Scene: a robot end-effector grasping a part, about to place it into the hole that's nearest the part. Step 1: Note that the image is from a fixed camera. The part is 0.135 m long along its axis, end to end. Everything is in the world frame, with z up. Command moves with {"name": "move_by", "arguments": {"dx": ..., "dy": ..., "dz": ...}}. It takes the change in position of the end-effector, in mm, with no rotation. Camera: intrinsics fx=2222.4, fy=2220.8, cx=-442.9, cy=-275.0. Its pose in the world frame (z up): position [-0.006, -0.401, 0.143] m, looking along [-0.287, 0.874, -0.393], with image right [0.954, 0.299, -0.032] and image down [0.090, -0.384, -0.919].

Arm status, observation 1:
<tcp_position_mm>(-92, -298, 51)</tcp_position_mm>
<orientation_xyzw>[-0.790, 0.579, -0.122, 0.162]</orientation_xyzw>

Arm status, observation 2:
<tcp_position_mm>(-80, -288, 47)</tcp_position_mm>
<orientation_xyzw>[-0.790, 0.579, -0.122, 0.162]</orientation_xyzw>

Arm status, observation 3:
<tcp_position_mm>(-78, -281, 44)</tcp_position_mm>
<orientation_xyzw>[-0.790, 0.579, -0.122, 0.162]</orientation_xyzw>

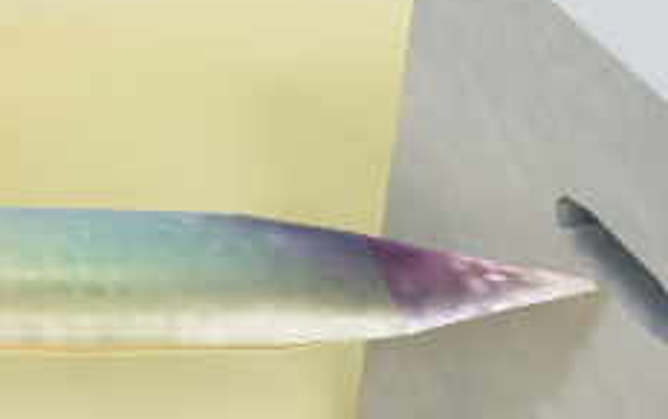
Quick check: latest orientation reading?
[-0.790, 0.579, -0.122, 0.162]

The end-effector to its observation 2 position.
{"name": "move_by", "arguments": {"dx": -2, "dy": -7, "dz": 3}}
